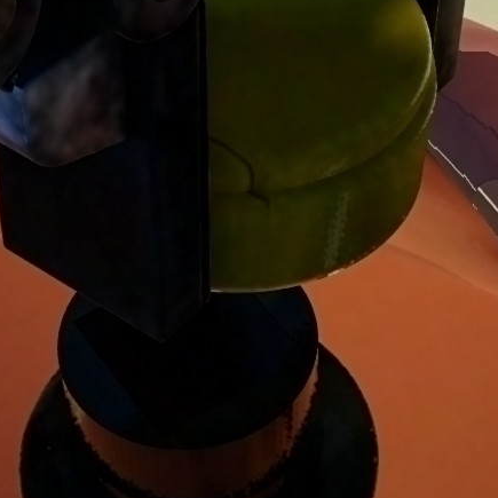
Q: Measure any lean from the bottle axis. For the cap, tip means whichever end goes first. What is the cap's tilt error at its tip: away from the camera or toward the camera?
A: The tip is off by 5° toward the camera.
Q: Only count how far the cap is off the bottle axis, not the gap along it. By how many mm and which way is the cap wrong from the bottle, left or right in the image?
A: 7 mm right
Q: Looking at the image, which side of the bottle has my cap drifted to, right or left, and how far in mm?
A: Right, 7 mm
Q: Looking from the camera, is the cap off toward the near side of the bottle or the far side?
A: Near side
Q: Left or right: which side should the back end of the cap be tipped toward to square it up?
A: Left
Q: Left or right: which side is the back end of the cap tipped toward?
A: Right
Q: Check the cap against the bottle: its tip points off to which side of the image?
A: Left
